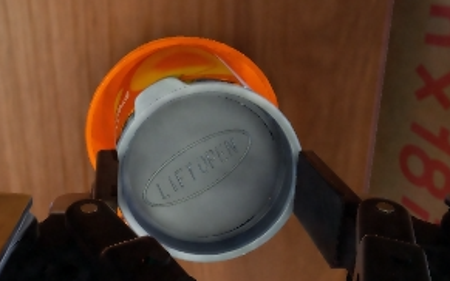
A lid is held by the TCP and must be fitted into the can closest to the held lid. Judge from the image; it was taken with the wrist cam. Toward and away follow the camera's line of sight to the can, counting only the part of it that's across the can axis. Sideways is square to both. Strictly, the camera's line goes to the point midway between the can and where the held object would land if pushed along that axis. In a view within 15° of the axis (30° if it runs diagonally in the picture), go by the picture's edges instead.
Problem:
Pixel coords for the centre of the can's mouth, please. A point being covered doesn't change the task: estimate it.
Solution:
[197, 154]
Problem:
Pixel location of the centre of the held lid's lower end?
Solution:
[203, 167]
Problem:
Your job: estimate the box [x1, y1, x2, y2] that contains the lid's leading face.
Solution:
[120, 86, 285, 241]
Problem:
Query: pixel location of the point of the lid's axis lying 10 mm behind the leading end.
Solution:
[208, 177]
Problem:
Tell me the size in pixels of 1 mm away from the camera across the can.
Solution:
2.3
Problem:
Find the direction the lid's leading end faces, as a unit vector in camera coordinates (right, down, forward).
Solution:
[-0.03, -0.20, 0.98]
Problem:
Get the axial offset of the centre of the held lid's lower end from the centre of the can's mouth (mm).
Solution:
12.2 mm
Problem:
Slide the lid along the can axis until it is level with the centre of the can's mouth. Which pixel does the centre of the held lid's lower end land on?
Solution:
[197, 152]
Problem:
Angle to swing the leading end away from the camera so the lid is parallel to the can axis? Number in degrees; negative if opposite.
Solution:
-6
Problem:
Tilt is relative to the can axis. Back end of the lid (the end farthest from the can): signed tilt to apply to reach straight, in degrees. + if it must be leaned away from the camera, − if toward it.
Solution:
6°
